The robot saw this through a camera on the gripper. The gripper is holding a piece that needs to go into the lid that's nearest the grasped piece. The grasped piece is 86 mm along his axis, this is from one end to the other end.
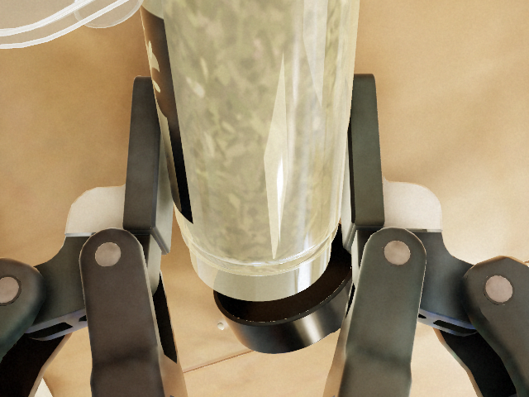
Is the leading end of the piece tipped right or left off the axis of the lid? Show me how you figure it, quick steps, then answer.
Leading end at (260, 246)
50 mm back along its center line: (253, 79)
If it were straight, that would be at (181, 82)
The difference has a component of 64.9 px right
At about 4.58 px/mm, that's 64.9 / 4.58 = 14.2 mm
Its tail end leans asin(14.2 / 50) = 16° that way, so its leading end points left
So: left

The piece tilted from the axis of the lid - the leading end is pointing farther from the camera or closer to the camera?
farther

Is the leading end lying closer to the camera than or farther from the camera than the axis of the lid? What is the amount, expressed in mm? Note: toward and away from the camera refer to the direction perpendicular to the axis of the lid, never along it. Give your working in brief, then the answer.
Leading end at (260, 246), lid at (283, 265)
Gap along the axis ≈ 13.8 mm
Pushed straight in, it lands at (277, 282)
Its miss has a component of 12.6 px closer to the camera
Scale that way ≈ 2.2 px/mm
Offset = 12.6 / 2.2 = 5.7 mm
So: closer, 5.7 mm

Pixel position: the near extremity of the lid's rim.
(305, 311)

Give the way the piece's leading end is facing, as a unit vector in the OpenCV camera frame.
[0.03, 0.77, 0.64]

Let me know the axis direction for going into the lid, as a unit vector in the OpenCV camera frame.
[0.35, 0.78, 0.52]

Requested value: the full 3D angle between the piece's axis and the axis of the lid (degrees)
20 degrees
